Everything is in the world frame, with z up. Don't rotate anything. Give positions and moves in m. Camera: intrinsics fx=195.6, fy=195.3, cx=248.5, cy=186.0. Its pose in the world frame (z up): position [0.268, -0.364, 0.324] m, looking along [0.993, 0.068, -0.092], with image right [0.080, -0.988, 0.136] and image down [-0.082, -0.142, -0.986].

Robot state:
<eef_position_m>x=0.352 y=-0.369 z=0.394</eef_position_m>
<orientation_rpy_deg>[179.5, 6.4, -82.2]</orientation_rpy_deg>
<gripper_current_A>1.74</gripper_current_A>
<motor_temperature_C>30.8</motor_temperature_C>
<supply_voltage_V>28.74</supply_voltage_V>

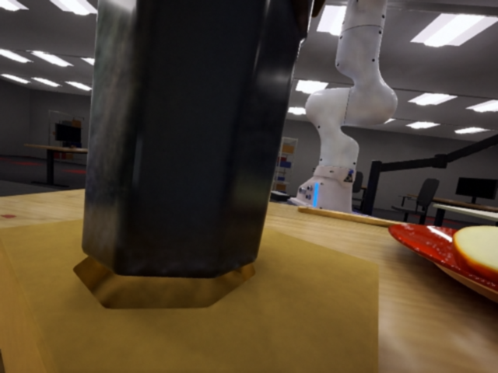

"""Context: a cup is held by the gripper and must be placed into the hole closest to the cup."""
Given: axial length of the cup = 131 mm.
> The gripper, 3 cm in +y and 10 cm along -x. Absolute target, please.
x=0.252 y=-0.339 z=0.394
